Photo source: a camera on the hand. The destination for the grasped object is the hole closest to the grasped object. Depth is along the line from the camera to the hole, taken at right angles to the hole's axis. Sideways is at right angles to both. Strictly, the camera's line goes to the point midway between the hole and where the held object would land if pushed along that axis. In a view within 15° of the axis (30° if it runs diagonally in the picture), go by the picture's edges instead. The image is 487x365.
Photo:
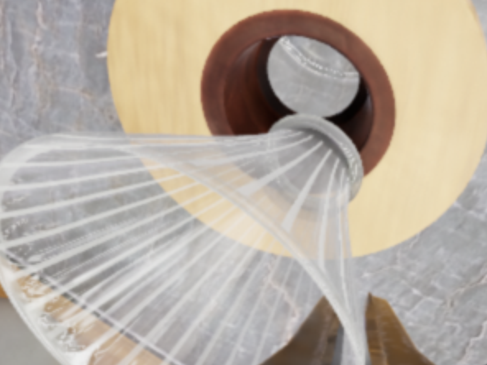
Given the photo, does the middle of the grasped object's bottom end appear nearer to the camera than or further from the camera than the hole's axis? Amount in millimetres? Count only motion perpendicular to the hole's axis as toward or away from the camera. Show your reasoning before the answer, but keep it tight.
Leading end at (314, 162), hole at (297, 111)
Gap along the axis ≈ 8.5 mm
Pushed straight in, it lands at (318, 149)
Its miss has a component of 26.8 px further from the camera
Scale that way ≈ 2.76 px/mm
Offset = 26.8 / 2.76 = 9.7 mm
Answer: further, 9.7 mm
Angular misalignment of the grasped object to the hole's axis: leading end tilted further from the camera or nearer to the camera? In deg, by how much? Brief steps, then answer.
If it were straight, the grasped object would be seen about 32° from end-on
It's seen about 39° from end-on
Its rear end leans 39 - 32 = 7° further from the camera, so its leading end points nearer to the camera
Answer: nearer, 7°
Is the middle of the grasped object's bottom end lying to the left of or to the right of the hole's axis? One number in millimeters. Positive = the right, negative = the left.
10.6
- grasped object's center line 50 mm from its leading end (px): (233, 255)
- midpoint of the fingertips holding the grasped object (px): (352, 291)
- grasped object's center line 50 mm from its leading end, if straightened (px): (280, 262)
